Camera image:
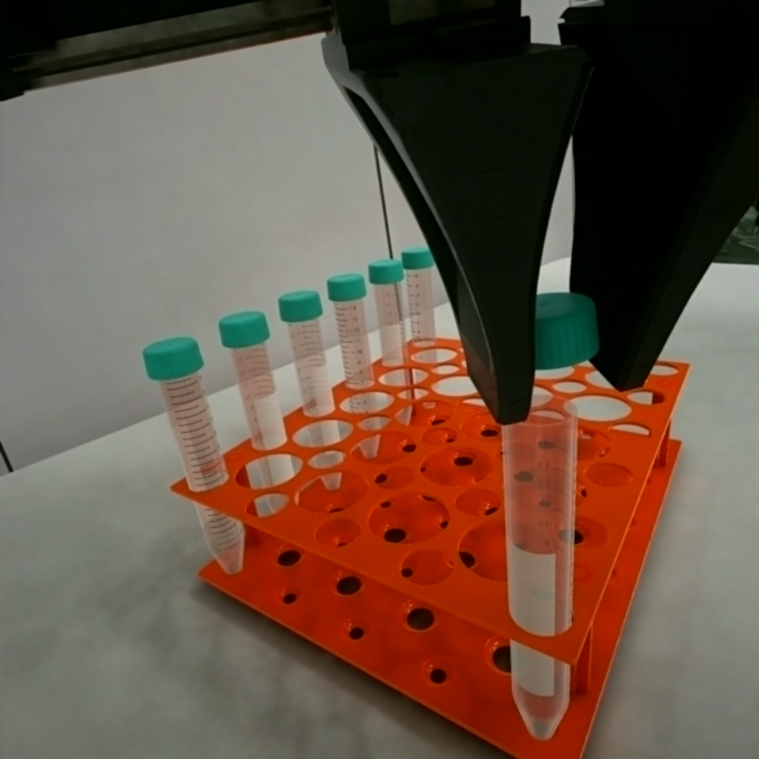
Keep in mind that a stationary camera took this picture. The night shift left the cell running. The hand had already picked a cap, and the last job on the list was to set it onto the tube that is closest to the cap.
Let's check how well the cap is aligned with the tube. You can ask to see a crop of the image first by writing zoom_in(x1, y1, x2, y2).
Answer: zoom_in(450, 250, 650, 450)
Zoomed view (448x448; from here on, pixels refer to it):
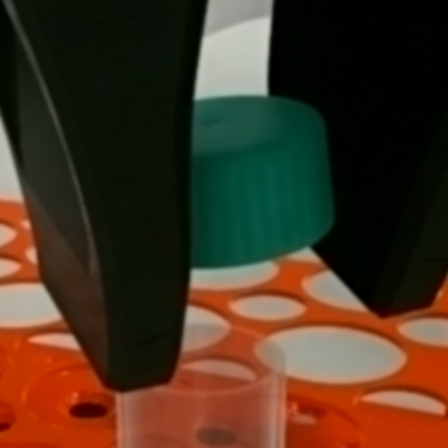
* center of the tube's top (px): (199, 356)
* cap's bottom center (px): (219, 226)
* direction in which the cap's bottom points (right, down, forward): [0.20, 0.90, 0.38]
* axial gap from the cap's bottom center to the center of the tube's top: 13.5 mm
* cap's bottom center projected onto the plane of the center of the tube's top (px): (218, 348)
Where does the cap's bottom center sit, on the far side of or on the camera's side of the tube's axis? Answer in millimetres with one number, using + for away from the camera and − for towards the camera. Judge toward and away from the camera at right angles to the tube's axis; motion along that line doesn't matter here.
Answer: 1.9
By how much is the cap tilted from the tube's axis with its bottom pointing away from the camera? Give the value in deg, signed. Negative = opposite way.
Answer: 1.4
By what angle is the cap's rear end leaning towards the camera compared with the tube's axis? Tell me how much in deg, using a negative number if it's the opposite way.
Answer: 1.4
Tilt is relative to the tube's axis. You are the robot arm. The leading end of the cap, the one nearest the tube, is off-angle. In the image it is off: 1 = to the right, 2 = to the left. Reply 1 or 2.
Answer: 1
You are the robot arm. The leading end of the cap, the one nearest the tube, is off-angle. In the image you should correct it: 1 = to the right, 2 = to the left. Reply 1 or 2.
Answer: 2
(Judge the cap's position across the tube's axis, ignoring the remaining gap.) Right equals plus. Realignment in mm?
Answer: -1.9 mm
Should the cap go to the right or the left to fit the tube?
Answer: It should go to the left.
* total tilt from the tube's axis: 4.8 degrees
